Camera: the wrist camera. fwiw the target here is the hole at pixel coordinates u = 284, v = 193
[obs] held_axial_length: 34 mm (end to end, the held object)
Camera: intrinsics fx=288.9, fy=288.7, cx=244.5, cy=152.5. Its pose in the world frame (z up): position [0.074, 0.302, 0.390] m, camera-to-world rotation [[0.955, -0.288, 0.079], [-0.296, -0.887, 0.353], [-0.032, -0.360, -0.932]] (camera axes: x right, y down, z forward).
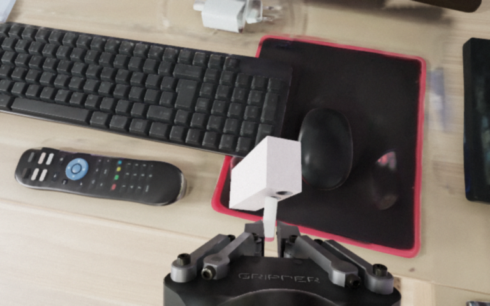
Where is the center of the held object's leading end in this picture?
(271, 197)

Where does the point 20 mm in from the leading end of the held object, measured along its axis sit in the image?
(269, 222)

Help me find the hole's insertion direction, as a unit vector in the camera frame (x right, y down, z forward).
[0.05, -0.93, 0.36]

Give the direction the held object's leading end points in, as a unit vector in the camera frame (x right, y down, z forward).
[0.11, -0.99, 0.10]

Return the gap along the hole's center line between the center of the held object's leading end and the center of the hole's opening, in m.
0.0019

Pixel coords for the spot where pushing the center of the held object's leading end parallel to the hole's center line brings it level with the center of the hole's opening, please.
(271, 194)

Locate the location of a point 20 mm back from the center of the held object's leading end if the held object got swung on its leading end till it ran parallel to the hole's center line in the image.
(271, 222)

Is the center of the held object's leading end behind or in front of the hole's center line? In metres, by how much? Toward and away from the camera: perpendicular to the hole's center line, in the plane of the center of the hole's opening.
Can't tell exactly from this view: somewhere between 0.0000 m and 0.0140 m behind. I'd look again from closer, or from another side.

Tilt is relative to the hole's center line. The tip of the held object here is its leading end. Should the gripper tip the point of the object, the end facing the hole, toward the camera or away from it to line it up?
Away from it

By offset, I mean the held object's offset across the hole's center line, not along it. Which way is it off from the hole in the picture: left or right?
Left

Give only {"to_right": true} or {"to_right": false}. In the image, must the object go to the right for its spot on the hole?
{"to_right": true}

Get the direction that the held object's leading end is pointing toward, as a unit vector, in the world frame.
[0.40, 0.88, 0.26]

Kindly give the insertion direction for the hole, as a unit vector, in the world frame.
[0.34, 0.94, 0.00]

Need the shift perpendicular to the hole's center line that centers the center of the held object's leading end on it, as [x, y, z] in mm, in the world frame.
[8.6, -3.1, 7.0]
